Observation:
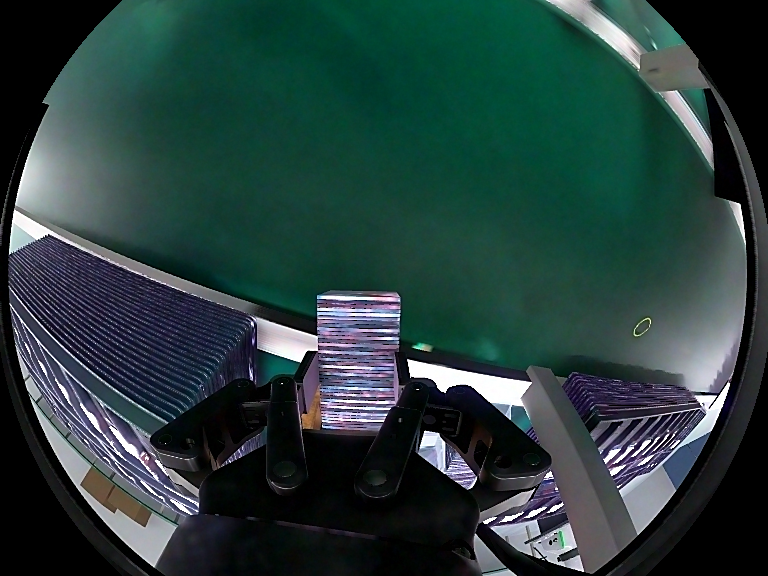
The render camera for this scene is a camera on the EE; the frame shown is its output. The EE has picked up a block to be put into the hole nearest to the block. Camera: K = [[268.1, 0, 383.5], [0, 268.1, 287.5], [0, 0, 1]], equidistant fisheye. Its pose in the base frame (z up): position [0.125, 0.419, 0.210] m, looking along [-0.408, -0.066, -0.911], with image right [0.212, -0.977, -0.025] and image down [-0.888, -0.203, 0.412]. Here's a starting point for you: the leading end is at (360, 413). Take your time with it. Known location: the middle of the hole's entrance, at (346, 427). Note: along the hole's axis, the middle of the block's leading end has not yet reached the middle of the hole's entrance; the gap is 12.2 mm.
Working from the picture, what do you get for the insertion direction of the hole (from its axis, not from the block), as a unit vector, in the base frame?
[-0.98, -0.18, 0.00]

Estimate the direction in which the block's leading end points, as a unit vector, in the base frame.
[-0.92, -0.19, 0.36]

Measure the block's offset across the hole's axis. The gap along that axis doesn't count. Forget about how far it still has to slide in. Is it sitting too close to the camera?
No

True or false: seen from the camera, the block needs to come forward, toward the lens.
True

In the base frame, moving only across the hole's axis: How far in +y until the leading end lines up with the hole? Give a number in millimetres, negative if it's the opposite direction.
10.6

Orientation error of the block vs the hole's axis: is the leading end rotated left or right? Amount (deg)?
Left, 2°

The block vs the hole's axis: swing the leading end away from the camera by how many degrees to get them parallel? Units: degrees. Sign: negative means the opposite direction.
21

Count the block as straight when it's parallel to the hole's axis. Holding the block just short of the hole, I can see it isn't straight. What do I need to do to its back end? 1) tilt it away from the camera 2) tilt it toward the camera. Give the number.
2

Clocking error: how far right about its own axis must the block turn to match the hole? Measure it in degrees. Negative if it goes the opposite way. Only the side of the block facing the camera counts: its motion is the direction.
-1

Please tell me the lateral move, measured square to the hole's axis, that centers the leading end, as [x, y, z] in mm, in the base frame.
[-2.0, 10.6, 5.0]

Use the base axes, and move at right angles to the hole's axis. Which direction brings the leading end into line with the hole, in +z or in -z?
+z
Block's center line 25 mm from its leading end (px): (360, 383)
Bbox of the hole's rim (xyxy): [307, 403, 380, 454]
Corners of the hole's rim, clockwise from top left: (319, 403), (380, 406), (378, 454), (307, 448)
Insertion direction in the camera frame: [-0.03, 0.91, 0.41]
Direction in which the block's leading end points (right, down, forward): [-0.02, 1.00, 0.06]
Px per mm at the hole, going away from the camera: 1.0
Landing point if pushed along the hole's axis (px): (361, 423)
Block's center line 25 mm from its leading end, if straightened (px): (359, 391)
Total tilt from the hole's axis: 21°
